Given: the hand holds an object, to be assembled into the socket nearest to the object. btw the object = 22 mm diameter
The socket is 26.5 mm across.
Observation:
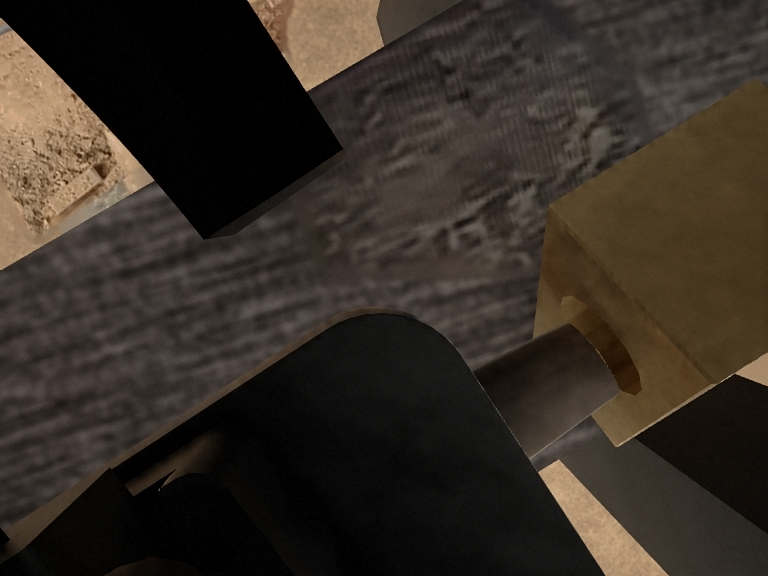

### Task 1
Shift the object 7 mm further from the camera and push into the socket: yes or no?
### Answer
No. Tilt the object's tail end 6.2° nearer to the camera, pivoting on its leading end. Then make that move, and slide it straight in.
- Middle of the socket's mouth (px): (597, 344)
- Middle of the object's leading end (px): (599, 352)
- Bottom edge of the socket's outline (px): (636, 395)
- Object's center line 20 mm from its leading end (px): (518, 401)
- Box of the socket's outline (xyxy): [560, 296, 641, 395]
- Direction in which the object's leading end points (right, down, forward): [0.83, -0.55, -0.09]
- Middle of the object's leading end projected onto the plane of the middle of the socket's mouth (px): (611, 344)
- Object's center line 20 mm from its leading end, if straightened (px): (519, 402)
